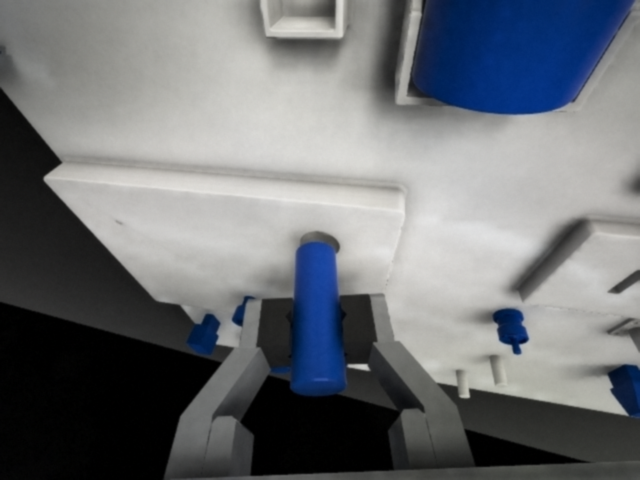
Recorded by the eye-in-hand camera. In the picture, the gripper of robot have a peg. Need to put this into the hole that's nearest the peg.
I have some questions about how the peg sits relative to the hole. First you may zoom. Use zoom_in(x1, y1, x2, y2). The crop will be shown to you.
zoom_in(170, 180, 420, 430)
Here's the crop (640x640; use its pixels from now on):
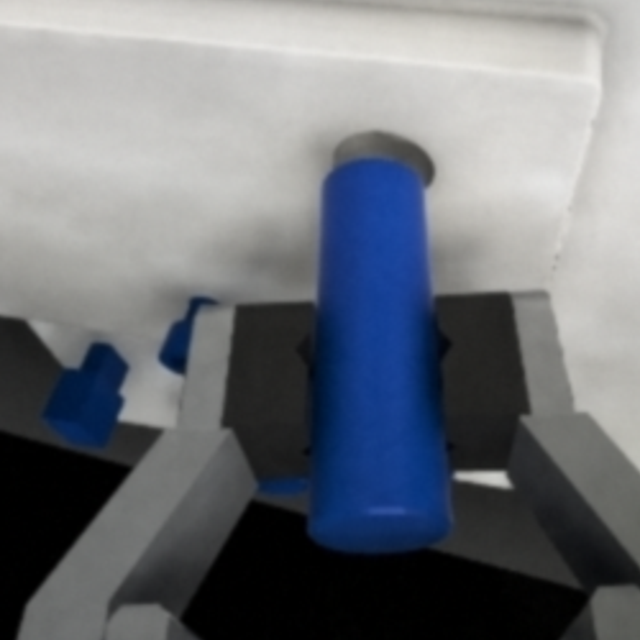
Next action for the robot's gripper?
Tilt the peg's rear end 11° to the left and 3° away from the viewer, pivoting on its leading end. Move the peg 0.8 mm to the right and 3.2 mm away from the viewer. Then push it straight in.
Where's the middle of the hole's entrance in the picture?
[383, 167]
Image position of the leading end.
[372, 190]
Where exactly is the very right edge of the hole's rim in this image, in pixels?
[433, 179]
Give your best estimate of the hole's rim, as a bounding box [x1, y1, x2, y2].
[333, 132, 433, 198]
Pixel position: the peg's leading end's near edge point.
[379, 155]
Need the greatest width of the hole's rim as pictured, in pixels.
102 px
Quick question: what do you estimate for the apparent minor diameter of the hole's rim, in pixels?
64 px
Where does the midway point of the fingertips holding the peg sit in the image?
[375, 311]
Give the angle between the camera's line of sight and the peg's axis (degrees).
51°
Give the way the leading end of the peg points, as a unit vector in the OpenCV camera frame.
[-0.03, -0.74, 0.67]
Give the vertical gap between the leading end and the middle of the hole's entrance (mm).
7.6 mm
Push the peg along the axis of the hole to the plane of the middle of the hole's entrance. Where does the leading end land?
[381, 153]
